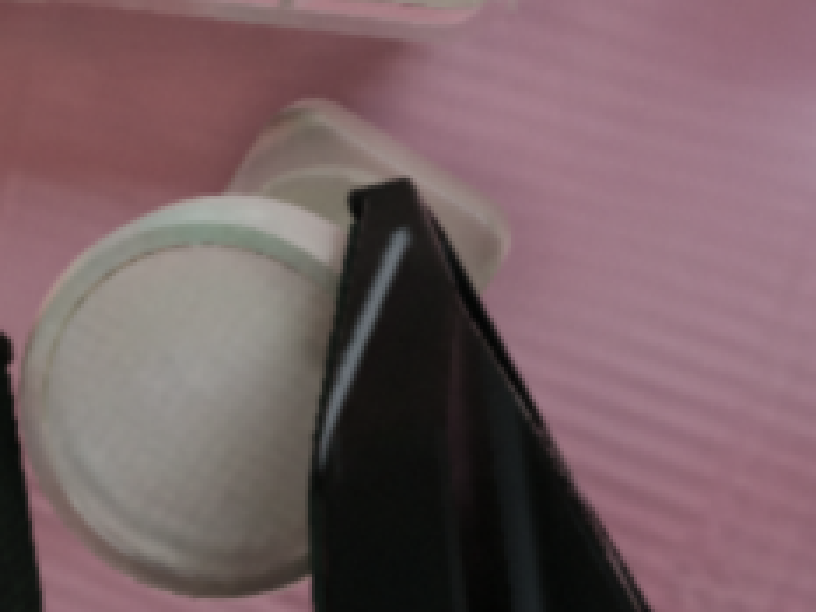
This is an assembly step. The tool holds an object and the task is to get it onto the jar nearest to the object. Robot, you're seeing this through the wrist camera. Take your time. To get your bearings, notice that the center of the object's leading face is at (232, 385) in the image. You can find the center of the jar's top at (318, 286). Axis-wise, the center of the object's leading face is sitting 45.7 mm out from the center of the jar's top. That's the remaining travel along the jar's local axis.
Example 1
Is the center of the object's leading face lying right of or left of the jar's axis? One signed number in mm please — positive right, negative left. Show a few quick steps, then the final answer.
Leading end at (232, 385), jar at (318, 286)
Gap along the axis ≈ 45.7 mm
Pushed straight on, it lands at (362, 242)
Its miss has a component of 43.5 px right
Scale that way ≈ 9.07 px/mm
Offset = 43.5 / 9.07 = 4.8 mm
Final answer: +4.8

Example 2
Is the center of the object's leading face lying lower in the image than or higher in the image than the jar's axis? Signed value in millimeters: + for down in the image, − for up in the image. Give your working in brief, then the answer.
Leading end at (232, 385), jar at (318, 286)
Gap along the axis ≈ 45.7 mm
Pushed straight on, it lands at (362, 242)
Its miss has a component of 47.4 px up in the image
Scale that way ≈ 9.03 px/mm
Offset = 47.4 / 9.03 = 5.2 mm
Final answer: -5.2

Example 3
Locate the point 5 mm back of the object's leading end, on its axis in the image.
(213, 406)

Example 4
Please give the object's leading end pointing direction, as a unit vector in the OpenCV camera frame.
[0.21, -0.13, 0.97]
